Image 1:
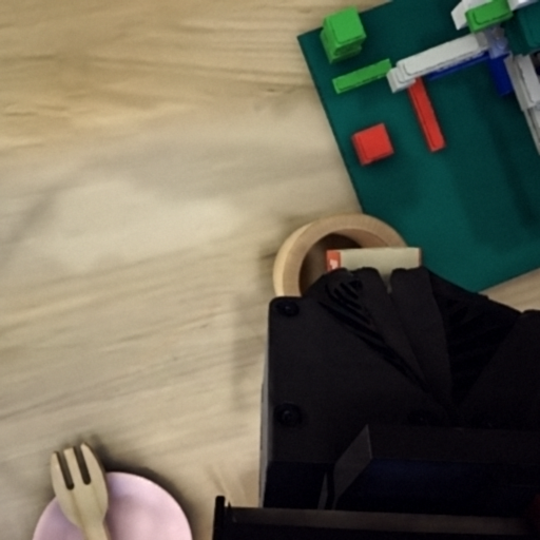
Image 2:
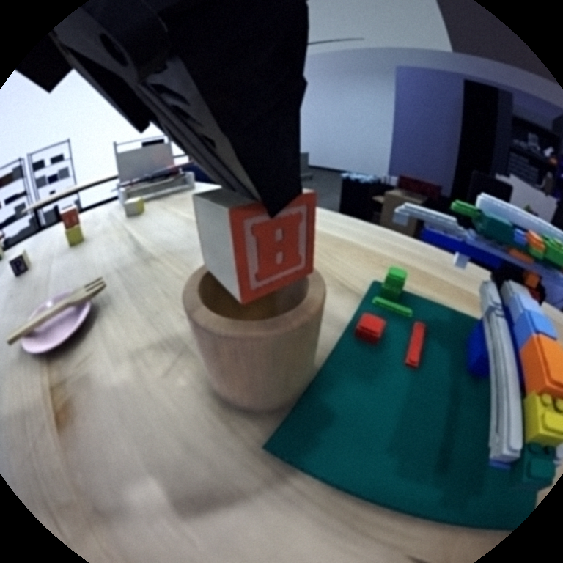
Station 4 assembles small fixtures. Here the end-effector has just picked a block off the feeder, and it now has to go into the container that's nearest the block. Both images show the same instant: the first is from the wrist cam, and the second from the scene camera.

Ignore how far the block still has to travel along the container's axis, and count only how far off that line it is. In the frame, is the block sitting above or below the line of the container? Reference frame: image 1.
Below
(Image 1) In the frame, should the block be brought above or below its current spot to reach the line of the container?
Above
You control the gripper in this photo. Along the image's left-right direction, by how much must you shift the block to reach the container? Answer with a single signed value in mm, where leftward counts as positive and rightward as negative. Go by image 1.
+4.1 mm
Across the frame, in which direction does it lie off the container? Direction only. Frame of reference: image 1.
right
